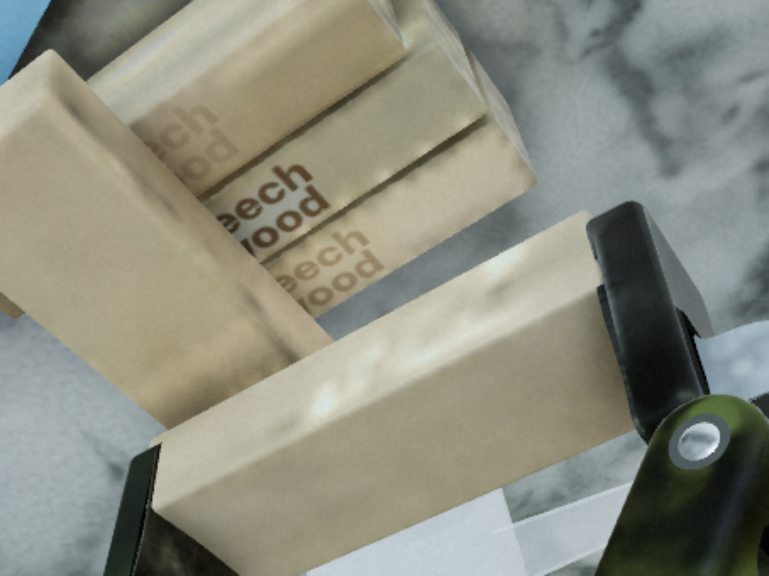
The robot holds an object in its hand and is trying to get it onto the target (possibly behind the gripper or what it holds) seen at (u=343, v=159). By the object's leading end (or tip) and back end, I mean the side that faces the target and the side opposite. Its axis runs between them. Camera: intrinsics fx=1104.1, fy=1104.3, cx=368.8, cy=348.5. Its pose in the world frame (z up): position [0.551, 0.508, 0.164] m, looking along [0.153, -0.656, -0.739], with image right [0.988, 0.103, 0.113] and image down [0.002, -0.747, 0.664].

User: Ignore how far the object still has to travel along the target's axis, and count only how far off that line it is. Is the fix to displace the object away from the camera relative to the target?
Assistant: No

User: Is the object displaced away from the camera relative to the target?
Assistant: Yes

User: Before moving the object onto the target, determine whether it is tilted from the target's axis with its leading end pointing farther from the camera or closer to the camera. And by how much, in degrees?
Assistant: 0 degrees

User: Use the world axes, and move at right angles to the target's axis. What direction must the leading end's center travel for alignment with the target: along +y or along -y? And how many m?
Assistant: +y, 0.023 m

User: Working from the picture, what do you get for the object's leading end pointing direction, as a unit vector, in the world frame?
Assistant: [0.12, 0.04, -0.99]

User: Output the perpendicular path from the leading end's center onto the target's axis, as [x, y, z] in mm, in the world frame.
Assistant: [-7.4, 23.3, 0.0]

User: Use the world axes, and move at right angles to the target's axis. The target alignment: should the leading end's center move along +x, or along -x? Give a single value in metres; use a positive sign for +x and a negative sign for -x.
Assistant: -0.007

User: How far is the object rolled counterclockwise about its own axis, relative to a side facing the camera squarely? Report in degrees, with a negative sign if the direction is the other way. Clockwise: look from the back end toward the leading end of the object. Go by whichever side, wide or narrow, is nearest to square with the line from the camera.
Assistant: +34

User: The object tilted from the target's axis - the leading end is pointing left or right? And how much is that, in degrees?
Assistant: Right, 7 degrees

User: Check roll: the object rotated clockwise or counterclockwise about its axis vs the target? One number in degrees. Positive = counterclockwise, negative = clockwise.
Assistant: +1

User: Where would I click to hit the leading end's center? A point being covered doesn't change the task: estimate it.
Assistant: [396, 385]

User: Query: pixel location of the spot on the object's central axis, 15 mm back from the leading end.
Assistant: [397, 464]

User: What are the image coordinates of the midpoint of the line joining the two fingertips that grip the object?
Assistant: [395, 341]

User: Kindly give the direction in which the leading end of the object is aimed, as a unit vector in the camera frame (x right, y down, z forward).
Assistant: [0.01, -0.69, 0.73]

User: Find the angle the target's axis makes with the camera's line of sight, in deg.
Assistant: 33 degrees

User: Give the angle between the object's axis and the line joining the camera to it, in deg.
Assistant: 45 degrees

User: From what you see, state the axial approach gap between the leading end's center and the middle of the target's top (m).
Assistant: 0.023 m

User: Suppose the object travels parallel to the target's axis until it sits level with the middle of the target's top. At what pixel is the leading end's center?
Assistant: [377, 285]

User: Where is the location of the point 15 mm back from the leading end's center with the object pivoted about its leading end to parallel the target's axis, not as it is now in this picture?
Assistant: [410, 462]
